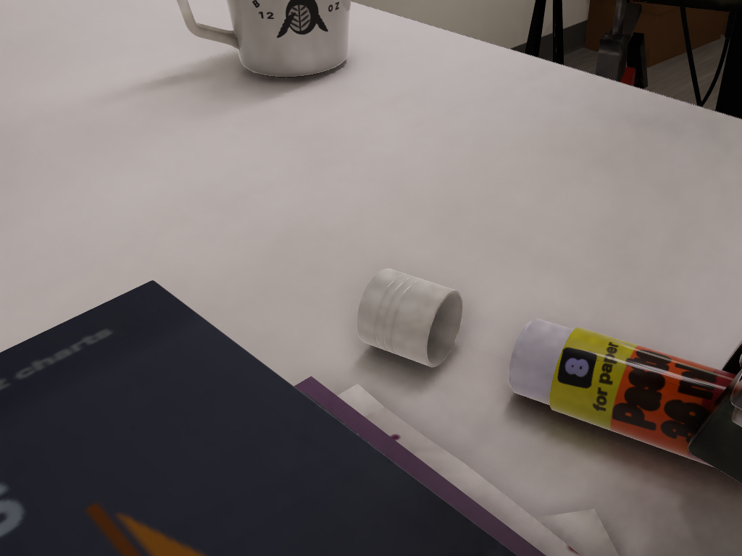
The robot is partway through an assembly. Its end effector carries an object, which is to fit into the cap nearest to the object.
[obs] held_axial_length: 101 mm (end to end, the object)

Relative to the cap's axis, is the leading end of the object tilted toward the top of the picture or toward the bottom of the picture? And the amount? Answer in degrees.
down, 1°
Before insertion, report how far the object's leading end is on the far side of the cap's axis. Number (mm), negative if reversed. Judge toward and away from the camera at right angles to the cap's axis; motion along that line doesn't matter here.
3.0
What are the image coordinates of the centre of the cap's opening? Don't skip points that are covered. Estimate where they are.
[445, 329]
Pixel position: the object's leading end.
[521, 353]
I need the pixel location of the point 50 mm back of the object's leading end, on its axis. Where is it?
[668, 402]
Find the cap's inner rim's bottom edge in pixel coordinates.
[432, 364]
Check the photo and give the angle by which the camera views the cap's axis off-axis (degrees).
69°
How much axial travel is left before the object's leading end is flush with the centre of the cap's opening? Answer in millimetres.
28.3 mm
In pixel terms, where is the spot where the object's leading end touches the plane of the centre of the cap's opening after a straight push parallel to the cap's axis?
[448, 328]
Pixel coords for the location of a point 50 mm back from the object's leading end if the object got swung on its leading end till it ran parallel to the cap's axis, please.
[668, 404]
